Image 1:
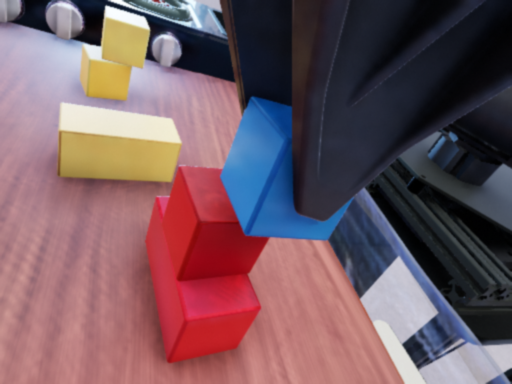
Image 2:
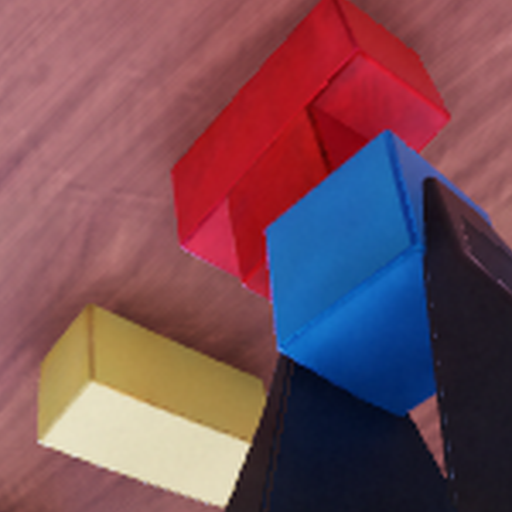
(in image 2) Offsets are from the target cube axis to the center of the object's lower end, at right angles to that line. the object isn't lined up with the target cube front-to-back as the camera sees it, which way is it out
forward, toward the camera

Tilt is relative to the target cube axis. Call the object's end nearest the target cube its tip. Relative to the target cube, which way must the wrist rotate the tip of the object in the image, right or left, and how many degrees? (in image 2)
Left, 5 degrees

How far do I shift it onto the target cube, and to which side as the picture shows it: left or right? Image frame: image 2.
8.4 mm to the left

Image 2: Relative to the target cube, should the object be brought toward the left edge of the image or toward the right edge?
It should be brought toward the left edge.

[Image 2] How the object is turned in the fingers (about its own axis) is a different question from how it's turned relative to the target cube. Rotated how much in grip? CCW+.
-6°

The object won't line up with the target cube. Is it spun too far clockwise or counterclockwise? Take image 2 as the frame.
It's spun 5° too far clockwise.

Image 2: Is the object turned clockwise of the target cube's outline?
Yes.
